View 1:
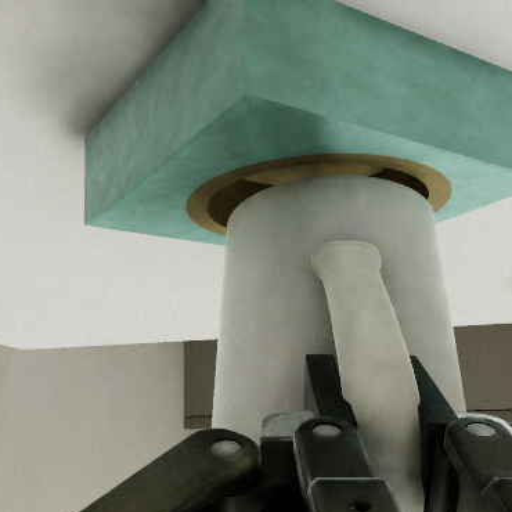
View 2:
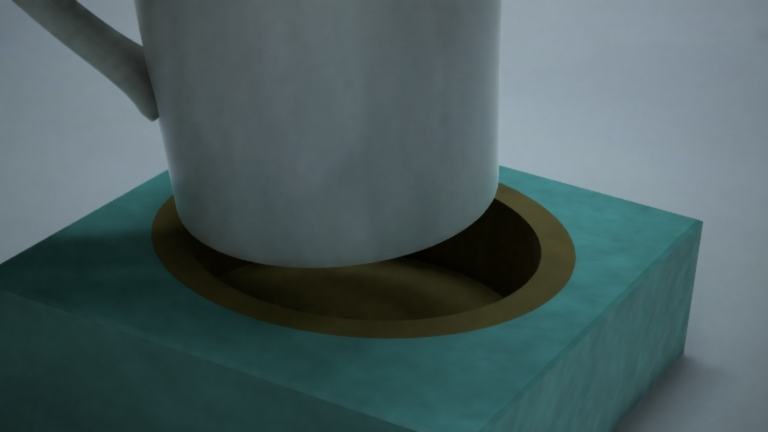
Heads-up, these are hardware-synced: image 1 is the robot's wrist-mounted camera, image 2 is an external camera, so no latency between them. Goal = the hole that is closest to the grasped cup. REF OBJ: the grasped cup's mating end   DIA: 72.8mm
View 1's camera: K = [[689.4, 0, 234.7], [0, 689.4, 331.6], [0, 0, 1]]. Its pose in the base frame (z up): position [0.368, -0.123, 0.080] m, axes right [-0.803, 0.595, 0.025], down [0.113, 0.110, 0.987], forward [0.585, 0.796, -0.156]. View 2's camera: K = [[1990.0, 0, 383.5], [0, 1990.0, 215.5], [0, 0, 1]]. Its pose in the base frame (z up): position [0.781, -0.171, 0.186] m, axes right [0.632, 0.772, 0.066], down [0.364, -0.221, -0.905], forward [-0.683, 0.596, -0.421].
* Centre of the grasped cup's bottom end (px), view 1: (328, 225)
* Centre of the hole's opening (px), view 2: (364, 236)
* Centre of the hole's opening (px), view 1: (316, 206)

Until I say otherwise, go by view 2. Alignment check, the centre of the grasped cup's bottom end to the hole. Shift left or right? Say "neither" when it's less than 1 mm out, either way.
Right

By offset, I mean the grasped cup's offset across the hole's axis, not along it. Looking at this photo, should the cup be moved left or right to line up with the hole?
It should be moved right.
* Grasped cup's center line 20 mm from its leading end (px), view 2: (330, 109)
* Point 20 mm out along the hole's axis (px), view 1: (318, 261)
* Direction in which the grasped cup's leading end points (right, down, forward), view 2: [0.07, 0.89, 0.45]
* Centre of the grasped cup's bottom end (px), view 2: (337, 192)
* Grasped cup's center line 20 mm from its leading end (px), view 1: (330, 279)
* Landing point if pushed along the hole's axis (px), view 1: (327, 200)

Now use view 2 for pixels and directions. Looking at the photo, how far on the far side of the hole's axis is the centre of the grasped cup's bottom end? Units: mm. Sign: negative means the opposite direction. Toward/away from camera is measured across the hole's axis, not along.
3

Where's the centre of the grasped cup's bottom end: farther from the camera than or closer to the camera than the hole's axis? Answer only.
Farther
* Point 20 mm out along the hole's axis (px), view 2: (370, 152)
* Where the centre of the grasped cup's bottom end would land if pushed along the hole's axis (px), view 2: (335, 229)

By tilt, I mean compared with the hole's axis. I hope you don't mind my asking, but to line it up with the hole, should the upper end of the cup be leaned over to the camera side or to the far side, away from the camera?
Far side

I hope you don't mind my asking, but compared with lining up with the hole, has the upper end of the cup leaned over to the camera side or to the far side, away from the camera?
Camera side

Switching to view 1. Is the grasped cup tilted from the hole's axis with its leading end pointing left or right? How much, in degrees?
1 degree right
